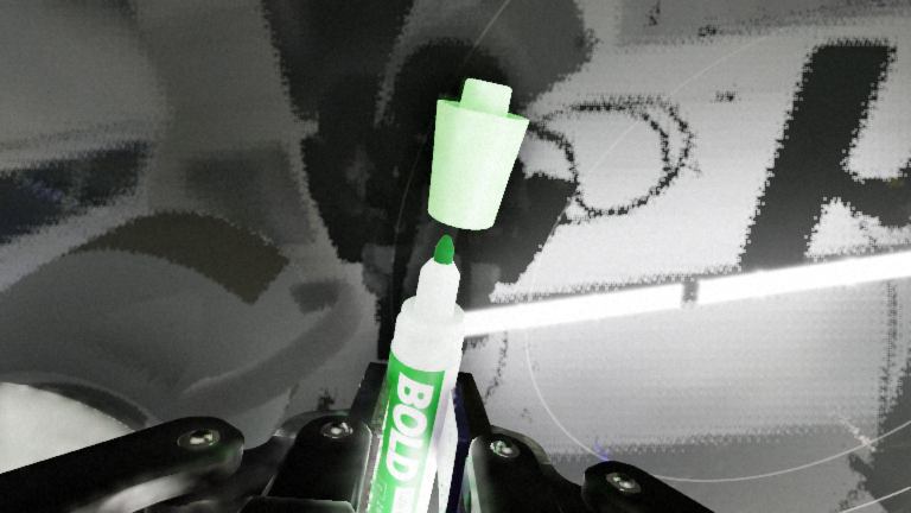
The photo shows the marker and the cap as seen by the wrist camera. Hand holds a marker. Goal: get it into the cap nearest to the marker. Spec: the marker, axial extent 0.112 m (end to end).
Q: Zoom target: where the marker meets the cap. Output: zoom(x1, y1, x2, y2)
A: zoom(340, 180, 560, 400)
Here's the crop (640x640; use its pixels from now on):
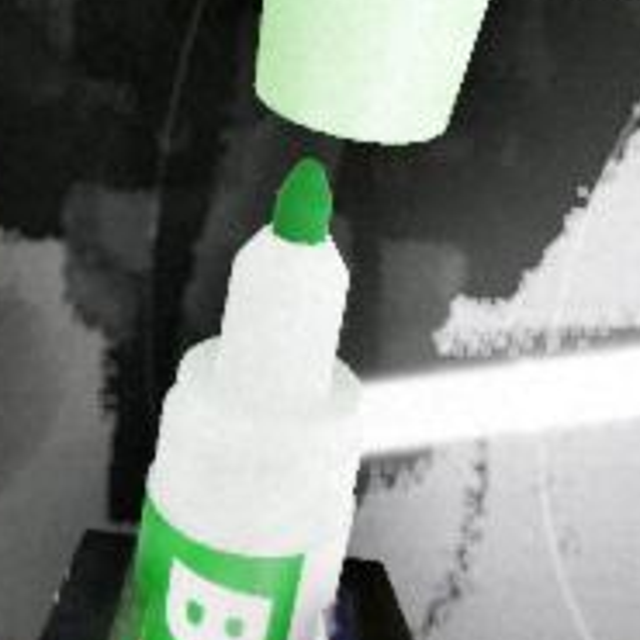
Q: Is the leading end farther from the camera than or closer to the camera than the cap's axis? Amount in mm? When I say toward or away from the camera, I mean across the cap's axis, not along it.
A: Closer, 4 mm
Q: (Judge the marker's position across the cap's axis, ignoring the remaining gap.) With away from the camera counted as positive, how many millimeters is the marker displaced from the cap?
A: -4 mm
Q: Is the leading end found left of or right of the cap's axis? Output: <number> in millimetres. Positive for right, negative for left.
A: -2
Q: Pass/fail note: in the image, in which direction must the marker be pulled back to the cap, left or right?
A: Right
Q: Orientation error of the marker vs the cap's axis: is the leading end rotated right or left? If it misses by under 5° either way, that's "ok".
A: ok
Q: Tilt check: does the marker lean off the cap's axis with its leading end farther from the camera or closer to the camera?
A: Farther
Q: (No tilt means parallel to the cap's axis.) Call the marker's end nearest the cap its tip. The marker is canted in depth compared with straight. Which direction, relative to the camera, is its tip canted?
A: Away from the camera
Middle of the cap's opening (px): (351, 103)
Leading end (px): (311, 162)
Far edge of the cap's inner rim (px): (355, 76)
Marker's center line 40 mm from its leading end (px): (235, 579)
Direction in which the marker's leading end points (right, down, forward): [0.18, -0.91, -0.36]
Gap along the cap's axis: 4 mm
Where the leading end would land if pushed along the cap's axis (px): (321, 114)
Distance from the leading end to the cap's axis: 4 mm
